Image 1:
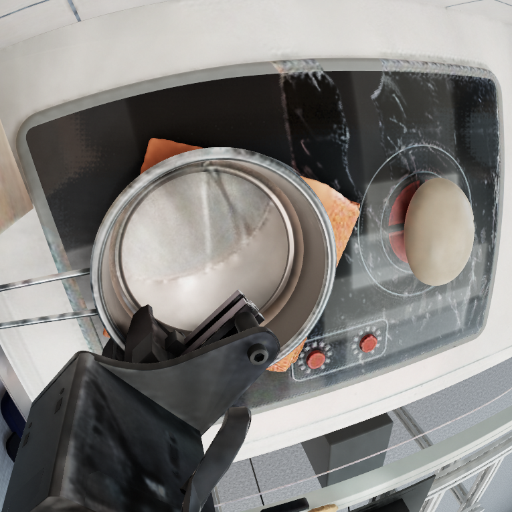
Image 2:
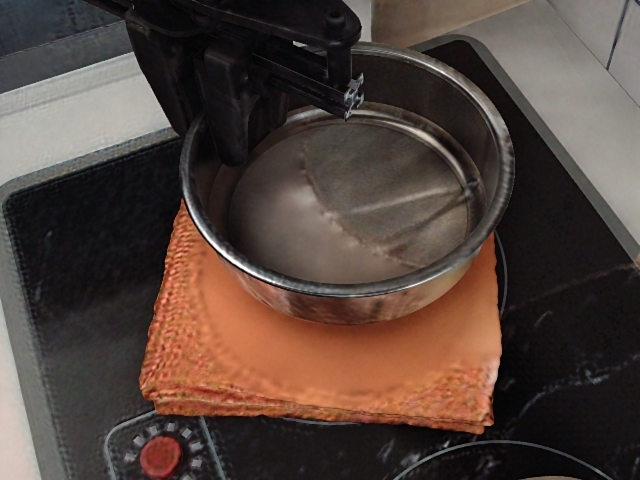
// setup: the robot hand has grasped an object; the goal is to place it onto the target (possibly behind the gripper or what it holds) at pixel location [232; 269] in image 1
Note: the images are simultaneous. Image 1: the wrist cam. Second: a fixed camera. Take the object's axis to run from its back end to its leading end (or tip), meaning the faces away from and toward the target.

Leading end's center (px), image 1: x=207, y=256
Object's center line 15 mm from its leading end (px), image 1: x=214, y=267
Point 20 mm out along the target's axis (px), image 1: x=243, y=285
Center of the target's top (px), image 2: x=331, y=252
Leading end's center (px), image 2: x=347, y=212
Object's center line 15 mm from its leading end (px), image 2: x=346, y=183
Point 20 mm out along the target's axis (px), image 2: x=328, y=215
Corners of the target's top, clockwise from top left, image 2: x=198, y=120, x=498, y=133, x=502, y=423, x=130, y=395
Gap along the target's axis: 2 mm
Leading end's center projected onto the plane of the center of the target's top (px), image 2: x=347, y=217
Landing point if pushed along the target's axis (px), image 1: x=206, y=254

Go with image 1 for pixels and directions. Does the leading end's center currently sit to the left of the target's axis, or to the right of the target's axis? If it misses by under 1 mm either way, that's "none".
Left

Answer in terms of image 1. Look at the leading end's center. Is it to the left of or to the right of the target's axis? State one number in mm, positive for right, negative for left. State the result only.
-13

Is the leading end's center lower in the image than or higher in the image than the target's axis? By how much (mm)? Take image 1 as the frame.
8 mm higher

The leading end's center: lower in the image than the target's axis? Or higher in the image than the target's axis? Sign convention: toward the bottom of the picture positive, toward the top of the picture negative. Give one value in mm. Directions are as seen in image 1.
-8

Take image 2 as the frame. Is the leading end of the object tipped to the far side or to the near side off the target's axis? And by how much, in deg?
0°

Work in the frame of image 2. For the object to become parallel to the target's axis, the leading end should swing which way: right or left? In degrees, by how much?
1° right

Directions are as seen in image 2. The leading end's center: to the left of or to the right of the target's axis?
Right

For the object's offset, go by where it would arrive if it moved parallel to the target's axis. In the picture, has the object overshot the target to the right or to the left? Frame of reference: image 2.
It has overshot to the right.
